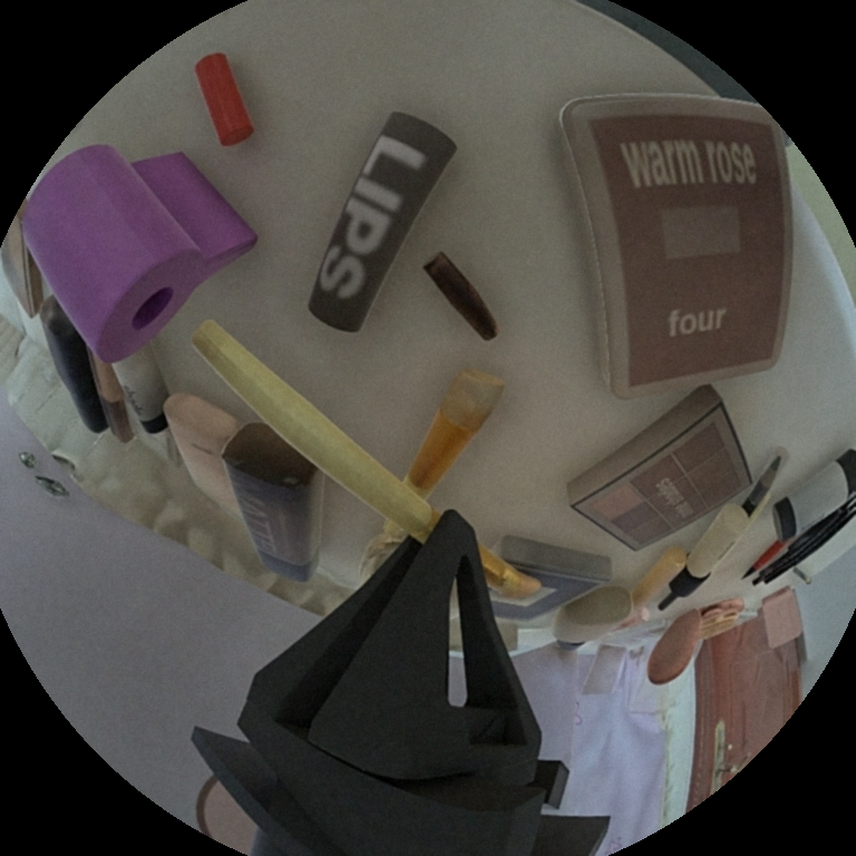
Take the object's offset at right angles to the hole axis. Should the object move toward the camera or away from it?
toward
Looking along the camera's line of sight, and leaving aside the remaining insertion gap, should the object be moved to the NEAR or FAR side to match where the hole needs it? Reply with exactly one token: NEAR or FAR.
NEAR
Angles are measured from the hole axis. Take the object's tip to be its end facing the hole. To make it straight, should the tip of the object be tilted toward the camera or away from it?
The tip should be tilted 1.9° away from the camera.
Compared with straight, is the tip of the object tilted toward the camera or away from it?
The tip is tilted 1.9° toward the camera.
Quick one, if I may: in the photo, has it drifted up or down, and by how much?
Up, 5 mm
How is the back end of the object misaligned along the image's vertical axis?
Tilted up
